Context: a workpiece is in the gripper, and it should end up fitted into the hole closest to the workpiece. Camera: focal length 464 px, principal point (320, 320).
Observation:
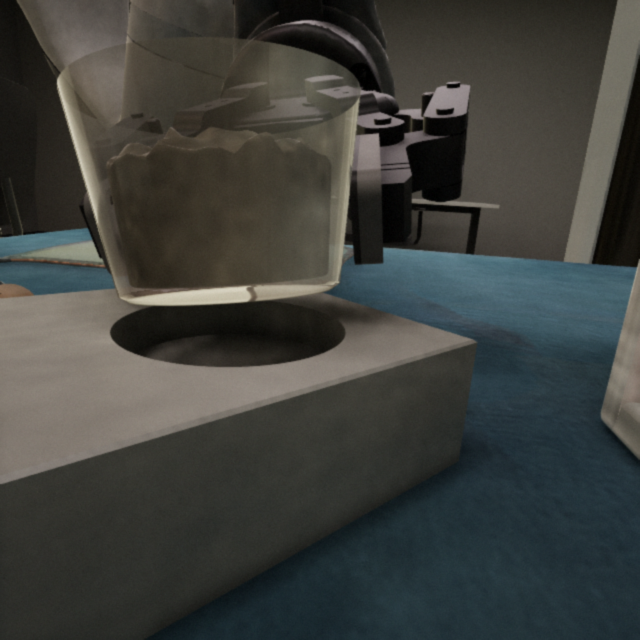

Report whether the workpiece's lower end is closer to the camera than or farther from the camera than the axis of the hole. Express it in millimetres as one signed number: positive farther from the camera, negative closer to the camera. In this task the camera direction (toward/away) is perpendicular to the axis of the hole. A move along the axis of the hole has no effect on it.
0
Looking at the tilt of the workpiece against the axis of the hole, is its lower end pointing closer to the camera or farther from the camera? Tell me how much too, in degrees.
closer, 8.4°
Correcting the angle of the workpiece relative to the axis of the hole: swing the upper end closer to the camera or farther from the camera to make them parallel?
closer
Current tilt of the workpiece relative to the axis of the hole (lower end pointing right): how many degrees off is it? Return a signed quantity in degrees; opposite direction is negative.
4.9
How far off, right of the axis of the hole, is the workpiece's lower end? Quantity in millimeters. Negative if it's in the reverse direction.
0
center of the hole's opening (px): (233, 324)
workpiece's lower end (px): (233, 293)
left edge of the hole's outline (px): (113, 324)
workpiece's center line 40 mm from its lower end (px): (218, 103)
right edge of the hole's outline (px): (342, 325)
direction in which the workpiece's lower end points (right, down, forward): [0.05, 0.99, 0.15]
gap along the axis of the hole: 7 mm
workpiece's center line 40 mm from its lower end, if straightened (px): (235, 97)
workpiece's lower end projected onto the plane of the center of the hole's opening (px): (233, 324)
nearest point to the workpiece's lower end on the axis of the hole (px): (233, 293)
